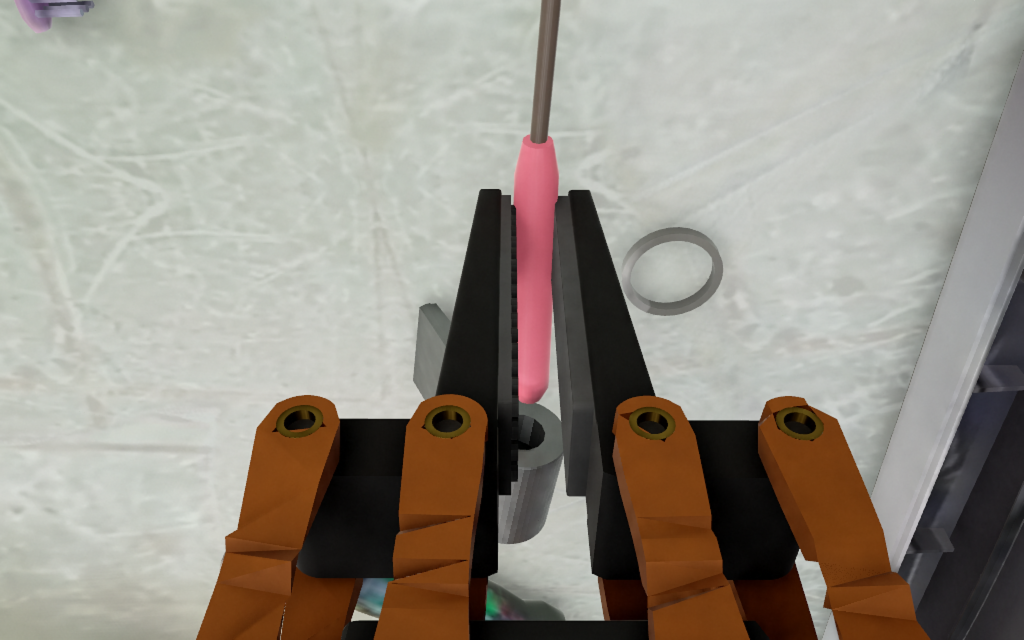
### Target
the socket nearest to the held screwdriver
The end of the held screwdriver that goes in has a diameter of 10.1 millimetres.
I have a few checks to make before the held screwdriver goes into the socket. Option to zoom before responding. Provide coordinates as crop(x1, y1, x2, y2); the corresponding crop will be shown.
crop(410, 300, 600, 490)
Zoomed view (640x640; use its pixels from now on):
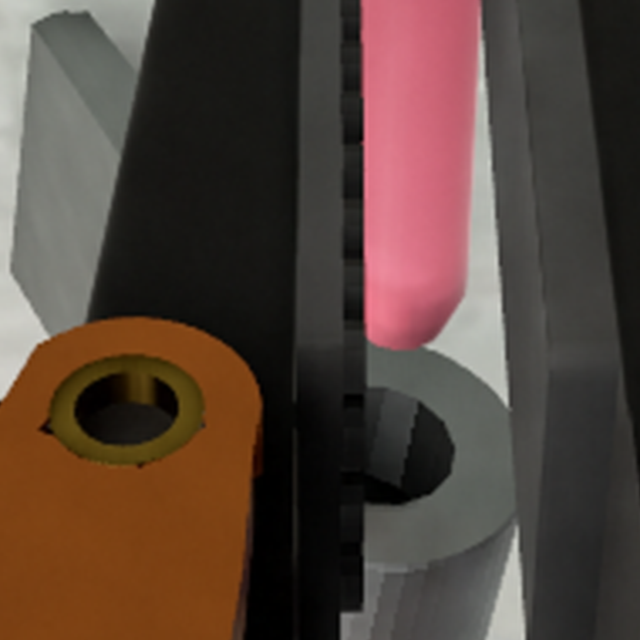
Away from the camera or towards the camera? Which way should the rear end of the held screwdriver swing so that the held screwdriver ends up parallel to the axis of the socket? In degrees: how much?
5 deg away
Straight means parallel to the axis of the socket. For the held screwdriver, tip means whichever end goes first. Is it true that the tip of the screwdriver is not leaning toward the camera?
Yes
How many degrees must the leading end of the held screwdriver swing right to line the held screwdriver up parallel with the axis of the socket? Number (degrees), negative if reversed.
-6
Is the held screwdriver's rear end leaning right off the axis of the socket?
no
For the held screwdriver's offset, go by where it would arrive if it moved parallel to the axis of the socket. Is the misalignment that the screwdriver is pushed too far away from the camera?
Yes
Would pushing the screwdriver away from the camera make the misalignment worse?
Yes
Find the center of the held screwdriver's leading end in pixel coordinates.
(399, 316)
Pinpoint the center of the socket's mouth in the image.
(374, 443)
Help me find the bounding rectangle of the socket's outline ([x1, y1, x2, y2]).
[293, 385, 454, 505]
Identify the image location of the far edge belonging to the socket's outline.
(386, 387)
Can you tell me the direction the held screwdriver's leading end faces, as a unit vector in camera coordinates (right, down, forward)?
[-0.03, 0.74, 0.67]
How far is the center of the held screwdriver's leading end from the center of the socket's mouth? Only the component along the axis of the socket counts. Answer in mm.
12.2 mm
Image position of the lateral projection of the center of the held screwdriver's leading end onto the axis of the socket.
(398, 332)
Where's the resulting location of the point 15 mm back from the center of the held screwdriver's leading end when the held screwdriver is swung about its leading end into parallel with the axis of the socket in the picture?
(432, 166)
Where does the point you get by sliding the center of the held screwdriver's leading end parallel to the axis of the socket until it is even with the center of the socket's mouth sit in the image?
(375, 427)
